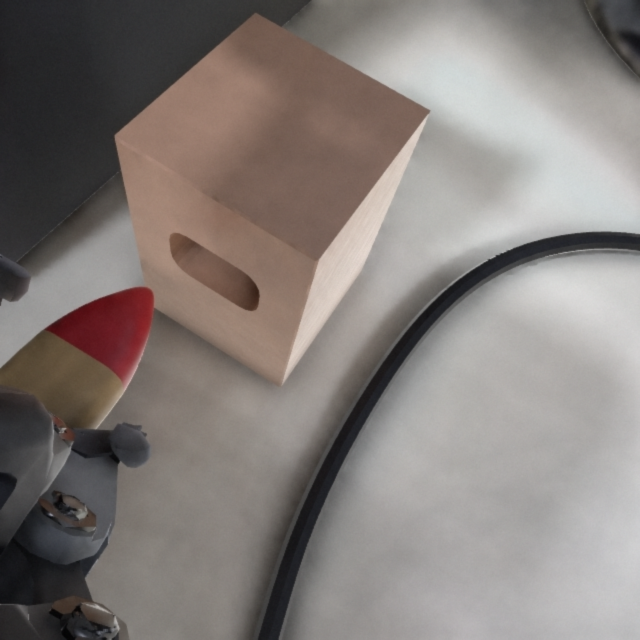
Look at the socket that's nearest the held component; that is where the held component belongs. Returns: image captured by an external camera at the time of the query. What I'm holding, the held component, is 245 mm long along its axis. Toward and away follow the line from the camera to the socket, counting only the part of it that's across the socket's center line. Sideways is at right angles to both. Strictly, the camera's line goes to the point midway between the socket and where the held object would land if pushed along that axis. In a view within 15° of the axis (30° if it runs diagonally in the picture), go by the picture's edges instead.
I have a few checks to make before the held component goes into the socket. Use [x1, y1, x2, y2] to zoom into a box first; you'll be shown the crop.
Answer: [0, 170, 280, 450]
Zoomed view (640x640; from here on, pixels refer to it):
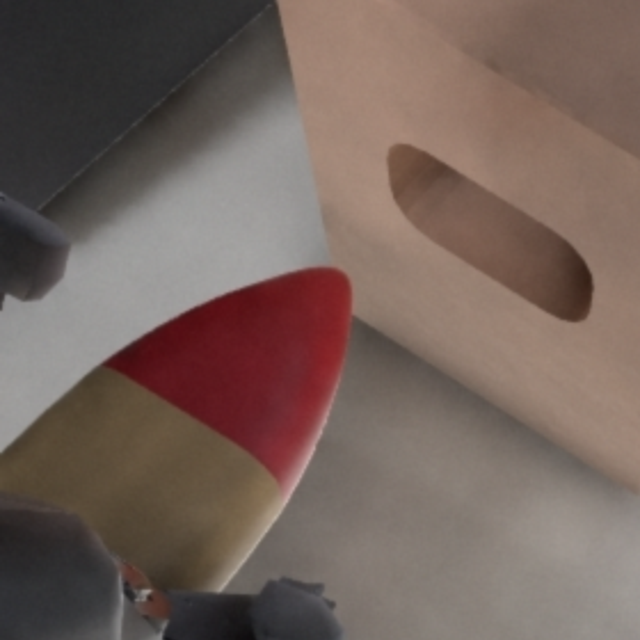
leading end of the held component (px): [340, 276]
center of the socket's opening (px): [489, 236]
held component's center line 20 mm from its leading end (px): [221, 405]
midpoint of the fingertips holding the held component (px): [82, 571]
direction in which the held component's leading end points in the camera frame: [0.47, -0.70, 0.54]
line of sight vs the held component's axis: 65°
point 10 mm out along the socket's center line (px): [438, 295]
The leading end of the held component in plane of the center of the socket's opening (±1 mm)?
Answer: no
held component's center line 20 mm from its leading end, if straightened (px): [219, 409]
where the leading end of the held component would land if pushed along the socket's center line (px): [427, 180]
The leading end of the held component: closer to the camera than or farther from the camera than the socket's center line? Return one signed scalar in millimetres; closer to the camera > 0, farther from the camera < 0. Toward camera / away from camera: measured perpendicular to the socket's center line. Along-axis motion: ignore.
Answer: 0.4
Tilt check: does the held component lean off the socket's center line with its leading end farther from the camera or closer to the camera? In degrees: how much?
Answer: 5° farther
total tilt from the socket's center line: 5°
